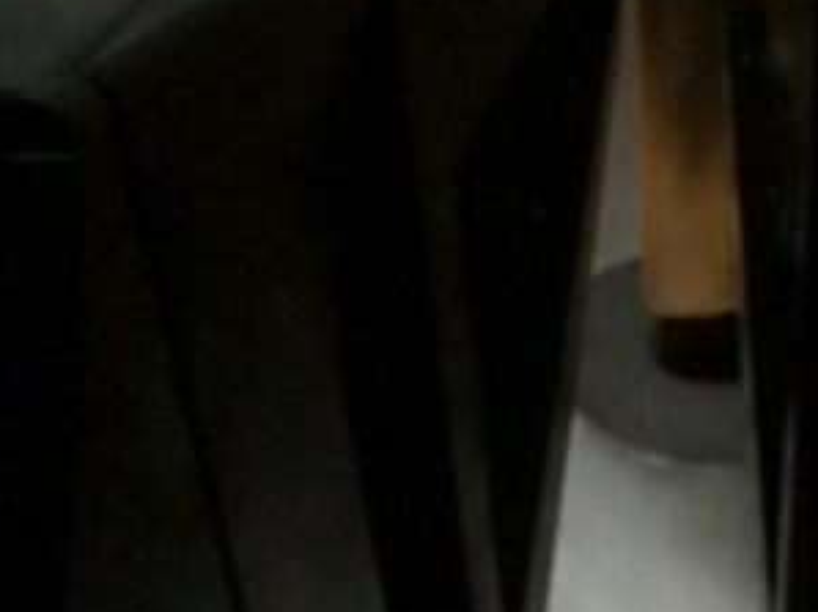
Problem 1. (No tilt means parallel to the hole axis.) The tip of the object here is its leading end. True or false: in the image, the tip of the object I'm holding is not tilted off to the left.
True
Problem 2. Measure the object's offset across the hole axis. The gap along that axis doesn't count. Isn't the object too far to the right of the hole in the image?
No
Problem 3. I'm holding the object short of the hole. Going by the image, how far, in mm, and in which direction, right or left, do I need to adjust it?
1.8 mm, right
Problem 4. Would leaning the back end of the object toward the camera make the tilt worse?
No
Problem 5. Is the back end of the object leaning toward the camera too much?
No
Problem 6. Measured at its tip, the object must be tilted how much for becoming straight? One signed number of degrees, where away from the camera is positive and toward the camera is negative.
+19°
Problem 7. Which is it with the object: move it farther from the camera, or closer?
Move it farther from the camera, 9.1 mm.
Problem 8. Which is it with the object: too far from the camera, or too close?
Too close to the camera, 9.1 mm.
